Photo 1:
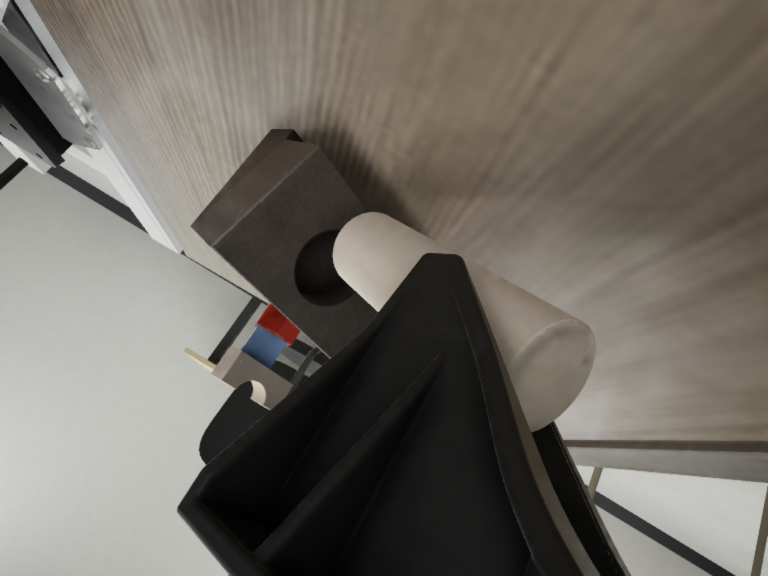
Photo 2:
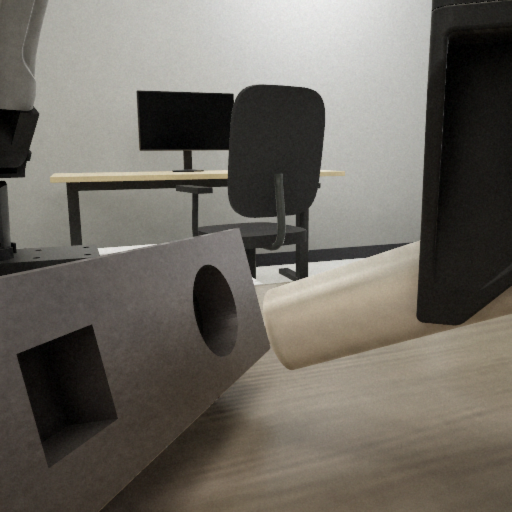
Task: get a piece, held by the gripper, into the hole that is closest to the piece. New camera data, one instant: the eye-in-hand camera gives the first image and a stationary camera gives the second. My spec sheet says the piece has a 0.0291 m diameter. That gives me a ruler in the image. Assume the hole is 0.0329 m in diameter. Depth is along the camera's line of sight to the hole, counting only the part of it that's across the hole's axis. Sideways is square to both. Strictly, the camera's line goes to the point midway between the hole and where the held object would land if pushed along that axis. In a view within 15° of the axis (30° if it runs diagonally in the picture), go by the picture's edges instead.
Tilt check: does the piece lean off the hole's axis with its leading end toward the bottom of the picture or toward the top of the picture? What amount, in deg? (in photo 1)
Up, 5 deg
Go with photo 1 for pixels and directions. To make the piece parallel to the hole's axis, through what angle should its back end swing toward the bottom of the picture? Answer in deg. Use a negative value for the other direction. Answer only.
-5
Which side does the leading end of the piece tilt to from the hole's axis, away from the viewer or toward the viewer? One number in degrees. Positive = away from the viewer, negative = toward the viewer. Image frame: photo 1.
1
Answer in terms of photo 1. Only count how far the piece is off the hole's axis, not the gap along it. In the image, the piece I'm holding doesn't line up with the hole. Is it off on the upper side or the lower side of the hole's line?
upper
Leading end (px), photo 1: (368, 250)
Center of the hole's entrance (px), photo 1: (332, 268)
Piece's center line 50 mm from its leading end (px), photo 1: (446, 305)
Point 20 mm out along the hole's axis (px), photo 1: (355, 283)
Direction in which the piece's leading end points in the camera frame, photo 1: [-0.47, -0.38, 0.79]
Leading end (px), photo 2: (282, 329)
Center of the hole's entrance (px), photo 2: (216, 310)
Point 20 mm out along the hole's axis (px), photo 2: (268, 299)
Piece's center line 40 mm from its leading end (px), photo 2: (393, 296)
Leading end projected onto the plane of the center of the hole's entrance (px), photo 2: (232, 338)
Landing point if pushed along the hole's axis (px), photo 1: (344, 238)
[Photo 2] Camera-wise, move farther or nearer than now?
Nearer
